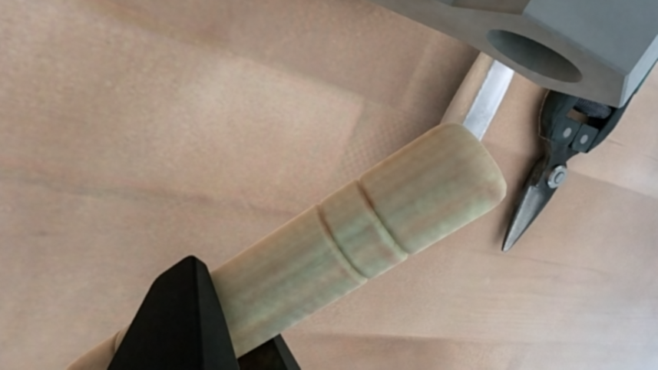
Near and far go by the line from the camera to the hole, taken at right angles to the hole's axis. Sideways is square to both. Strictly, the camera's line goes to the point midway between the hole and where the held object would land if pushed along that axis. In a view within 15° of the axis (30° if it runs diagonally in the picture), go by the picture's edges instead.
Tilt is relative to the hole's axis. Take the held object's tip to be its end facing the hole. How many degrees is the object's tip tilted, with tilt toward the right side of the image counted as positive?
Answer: 24°

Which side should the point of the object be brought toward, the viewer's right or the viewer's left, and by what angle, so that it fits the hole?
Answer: The viewer's left, 24°

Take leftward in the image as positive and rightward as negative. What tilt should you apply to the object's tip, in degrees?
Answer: 24°

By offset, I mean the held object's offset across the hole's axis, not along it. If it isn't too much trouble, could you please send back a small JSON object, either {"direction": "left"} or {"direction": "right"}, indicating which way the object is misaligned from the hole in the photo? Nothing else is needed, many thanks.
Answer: {"direction": "right"}

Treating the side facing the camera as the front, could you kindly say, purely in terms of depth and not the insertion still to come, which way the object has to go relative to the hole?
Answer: Toward the back
